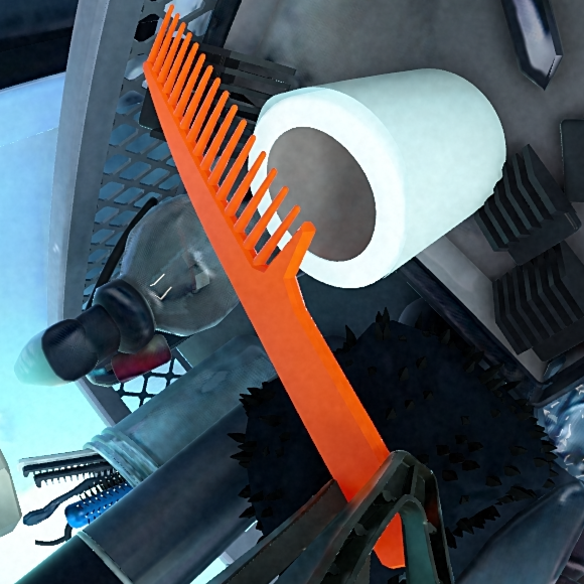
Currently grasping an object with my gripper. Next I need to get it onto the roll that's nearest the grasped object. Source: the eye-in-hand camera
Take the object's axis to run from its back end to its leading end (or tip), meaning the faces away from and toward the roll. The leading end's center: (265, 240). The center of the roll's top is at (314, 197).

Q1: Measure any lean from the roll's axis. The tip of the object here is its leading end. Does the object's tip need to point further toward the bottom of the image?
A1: No
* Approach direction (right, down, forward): [0.60, -0.42, 0.68]
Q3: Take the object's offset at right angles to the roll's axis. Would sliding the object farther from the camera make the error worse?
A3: No
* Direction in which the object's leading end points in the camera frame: [0.73, -0.20, 0.66]
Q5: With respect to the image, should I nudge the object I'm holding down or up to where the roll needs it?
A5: up
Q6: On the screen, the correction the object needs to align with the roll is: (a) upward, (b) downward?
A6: (a) upward
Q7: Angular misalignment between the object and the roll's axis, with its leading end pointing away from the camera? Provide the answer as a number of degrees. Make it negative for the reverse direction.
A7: -4
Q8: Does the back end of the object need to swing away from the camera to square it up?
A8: No
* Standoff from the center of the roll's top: 27.5 mm
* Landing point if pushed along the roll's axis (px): (323, 210)
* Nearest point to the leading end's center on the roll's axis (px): (255, 226)
